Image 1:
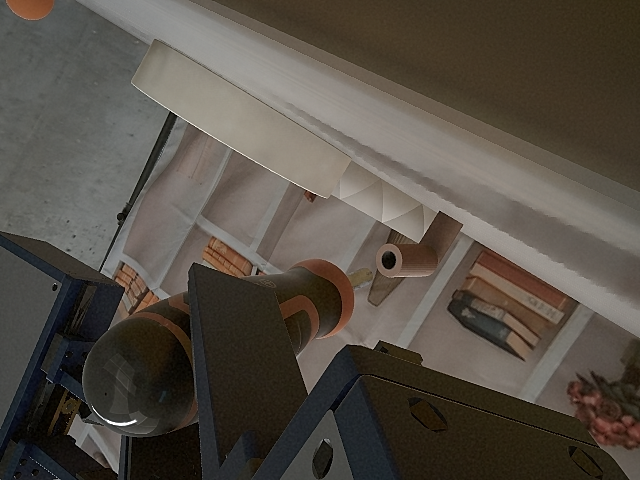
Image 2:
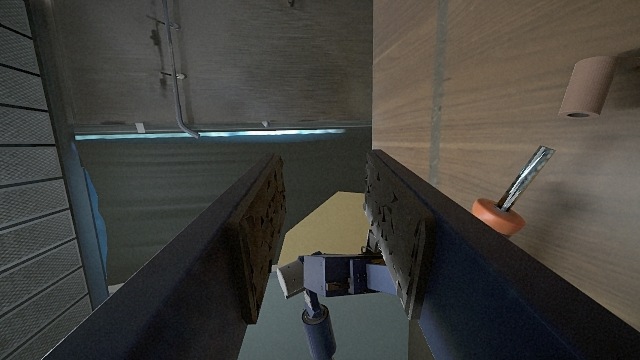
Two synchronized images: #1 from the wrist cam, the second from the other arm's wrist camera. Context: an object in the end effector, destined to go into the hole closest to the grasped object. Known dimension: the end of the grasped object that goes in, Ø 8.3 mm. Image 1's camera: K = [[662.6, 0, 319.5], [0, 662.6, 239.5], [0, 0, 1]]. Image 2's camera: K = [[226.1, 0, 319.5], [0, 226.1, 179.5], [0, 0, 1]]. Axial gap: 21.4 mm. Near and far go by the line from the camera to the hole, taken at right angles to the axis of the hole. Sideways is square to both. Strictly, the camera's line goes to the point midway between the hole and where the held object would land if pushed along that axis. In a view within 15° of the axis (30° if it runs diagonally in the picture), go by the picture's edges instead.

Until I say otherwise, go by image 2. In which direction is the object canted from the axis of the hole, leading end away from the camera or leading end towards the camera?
Towards
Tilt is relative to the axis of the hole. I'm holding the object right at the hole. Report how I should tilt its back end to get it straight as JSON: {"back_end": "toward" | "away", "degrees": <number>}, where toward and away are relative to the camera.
{"back_end": "toward", "degrees": 12}
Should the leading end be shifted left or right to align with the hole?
Right
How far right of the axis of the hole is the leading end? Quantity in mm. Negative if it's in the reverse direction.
-8
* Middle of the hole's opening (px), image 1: (388, 260)
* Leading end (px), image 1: (365, 276)
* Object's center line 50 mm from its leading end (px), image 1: (318, 296)
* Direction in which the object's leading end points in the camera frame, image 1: [0.44, -0.12, 0.89]
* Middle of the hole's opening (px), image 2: (577, 115)
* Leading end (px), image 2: (548, 147)
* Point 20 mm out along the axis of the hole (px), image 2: (566, 147)
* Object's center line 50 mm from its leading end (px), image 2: (500, 210)
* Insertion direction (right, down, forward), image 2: [0.22, -0.97, -0.12]
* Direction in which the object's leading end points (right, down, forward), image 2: [0.26, -0.86, -0.44]
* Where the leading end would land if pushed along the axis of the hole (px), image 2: (559, 114)
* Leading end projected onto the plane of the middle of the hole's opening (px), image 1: (392, 275)
